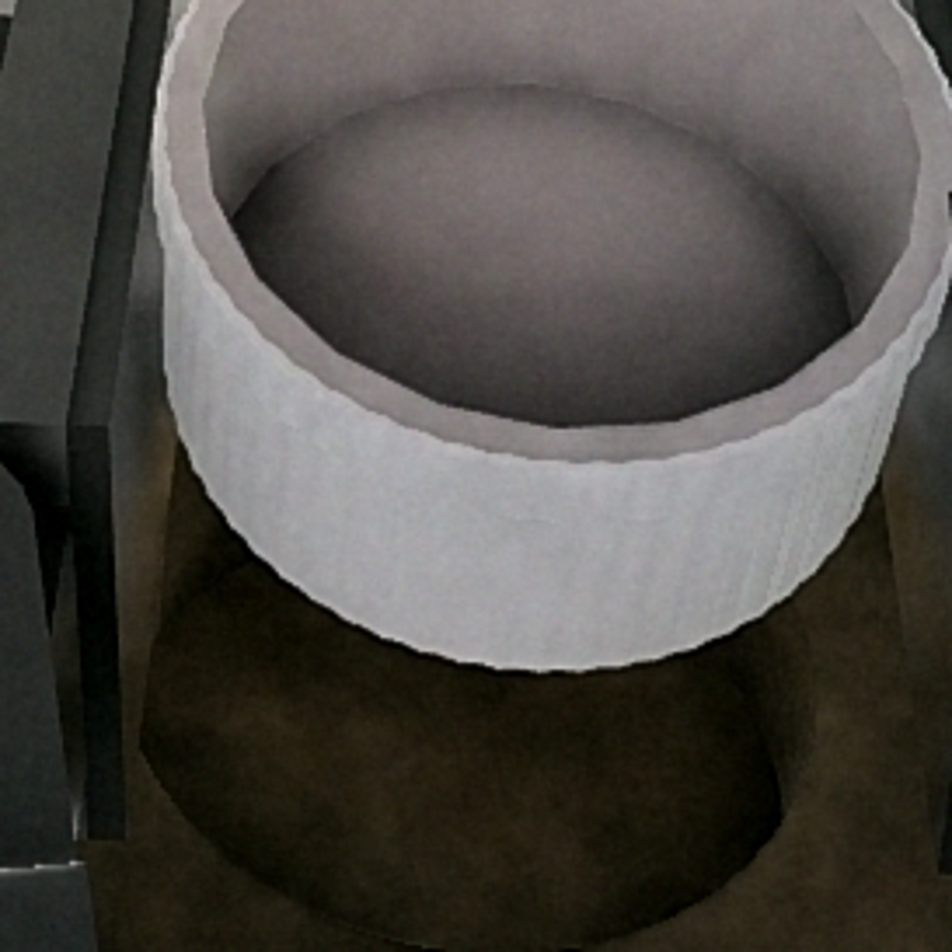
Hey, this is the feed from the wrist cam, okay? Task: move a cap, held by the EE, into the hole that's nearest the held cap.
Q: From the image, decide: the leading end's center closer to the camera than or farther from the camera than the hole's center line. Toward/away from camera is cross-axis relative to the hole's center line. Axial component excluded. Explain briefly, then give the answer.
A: Leading end at x=522, y=368, hole at x=465, y=653
Gap along the axis ≈ 17.2 mm
Pushed straight in, it lands at x=481, y=624
Its miss has a component of 32.3 px farther from the camera
Scale that way ≈ 17.15 px/mm
Offset = 32.3 / 17.15 = 1.9 mm
Answer: farther
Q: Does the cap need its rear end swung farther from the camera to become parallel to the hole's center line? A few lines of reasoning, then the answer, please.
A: If it were straight, the cap would be seen about 43° from end-on
It's seen about 35° from end-on
Its rear end leans 43 - 35 = 8° closer to the camera, so its leading end points farther from the camera
Answer: yes
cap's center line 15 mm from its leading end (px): x=556, y=153
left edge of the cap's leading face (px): x=168, y=308
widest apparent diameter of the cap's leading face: 726 px
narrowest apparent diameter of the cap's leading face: 589 px
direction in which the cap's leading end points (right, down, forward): [0.00, 0.66, 0.75]
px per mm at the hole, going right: 22.1
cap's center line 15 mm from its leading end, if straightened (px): x=564, y=114
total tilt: 8 degrees
